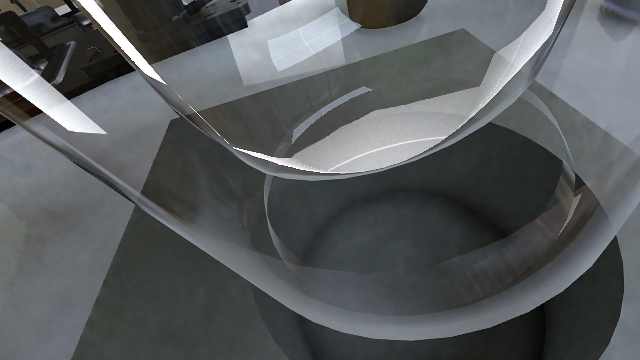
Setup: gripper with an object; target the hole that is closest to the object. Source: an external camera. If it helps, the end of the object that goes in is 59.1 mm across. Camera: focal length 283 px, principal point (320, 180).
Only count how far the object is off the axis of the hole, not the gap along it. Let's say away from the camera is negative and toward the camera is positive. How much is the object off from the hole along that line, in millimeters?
-5.2 mm

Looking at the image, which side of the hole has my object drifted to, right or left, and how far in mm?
Left, 0.9 mm

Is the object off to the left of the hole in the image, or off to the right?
It's off to the left.

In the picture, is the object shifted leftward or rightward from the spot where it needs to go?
It's shifted leftward.

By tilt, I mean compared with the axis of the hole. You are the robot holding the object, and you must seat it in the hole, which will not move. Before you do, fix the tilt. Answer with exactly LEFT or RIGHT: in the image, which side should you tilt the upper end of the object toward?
RIGHT
